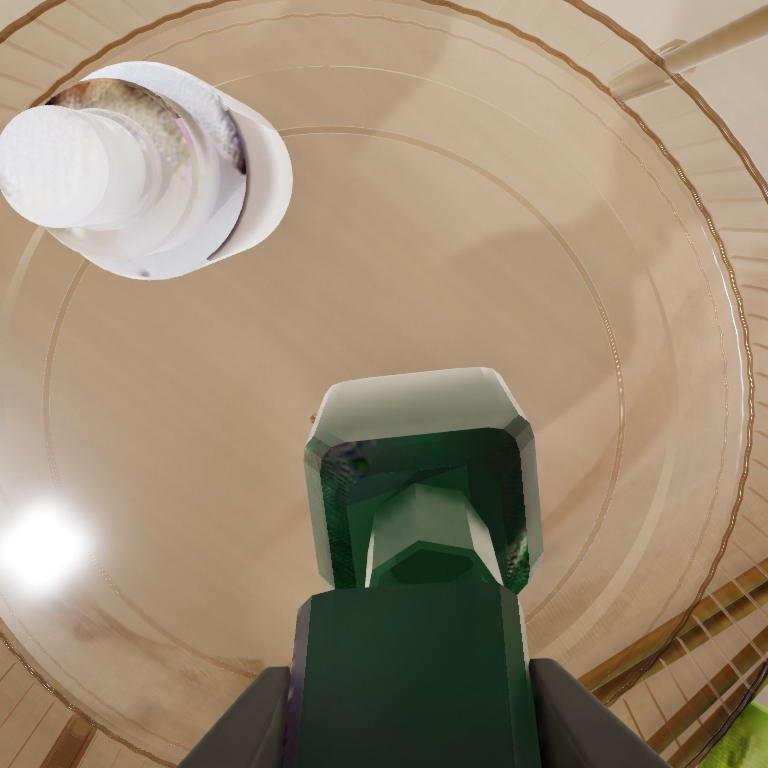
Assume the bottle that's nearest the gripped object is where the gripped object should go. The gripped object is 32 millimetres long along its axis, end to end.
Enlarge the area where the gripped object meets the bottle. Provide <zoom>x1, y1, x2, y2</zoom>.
<zoom>230, 378, 620, 768</zoom>
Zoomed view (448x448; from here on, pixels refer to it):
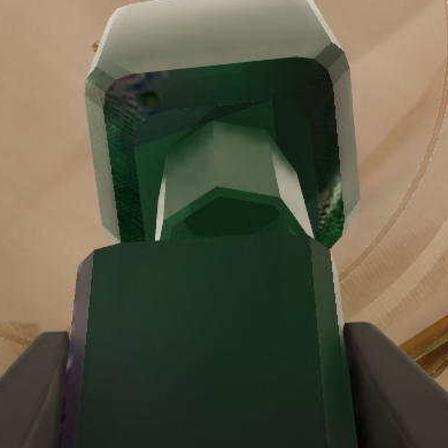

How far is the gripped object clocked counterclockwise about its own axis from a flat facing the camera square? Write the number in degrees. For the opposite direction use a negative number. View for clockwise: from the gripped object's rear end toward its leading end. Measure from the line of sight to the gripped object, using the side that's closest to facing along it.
5

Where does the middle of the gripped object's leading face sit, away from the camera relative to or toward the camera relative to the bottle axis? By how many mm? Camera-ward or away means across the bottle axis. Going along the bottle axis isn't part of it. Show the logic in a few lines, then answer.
Leading end at [211, 334], bottle at [234, 263]
Gap along the axis ≈ 26.4 mm
Pushed straight on, it lands at [208, 239]
Its miss has a component of 25.3 px toward the camera
Scale that way ≈ 6.51 px/mm
Offset = 25.3 / 6.51 = 3.9 mm
Answer: toward, 3.9 mm

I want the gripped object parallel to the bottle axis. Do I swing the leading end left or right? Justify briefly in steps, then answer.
Leading end at [211, 334]
10 mm back along its center line: [212, 400]
If it were straight, that would be at [213, 382]
The difference has a component of 2.6 px left
At about 9.17 px/mm, that's 2.6 / 9.17 = 0.3 mm
Its rear end leans asin(0.3 / 10) = 2° that way, so its leading end points right
Answer: left

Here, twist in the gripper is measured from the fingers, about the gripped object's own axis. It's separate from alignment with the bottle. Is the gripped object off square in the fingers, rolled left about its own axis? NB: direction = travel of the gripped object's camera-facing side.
yes

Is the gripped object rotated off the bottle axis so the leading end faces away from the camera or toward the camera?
toward

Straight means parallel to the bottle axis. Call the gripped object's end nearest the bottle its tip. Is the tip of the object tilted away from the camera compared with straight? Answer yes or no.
no
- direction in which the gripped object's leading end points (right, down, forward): [0.02, -0.44, 0.90]
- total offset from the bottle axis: 5.2 mm
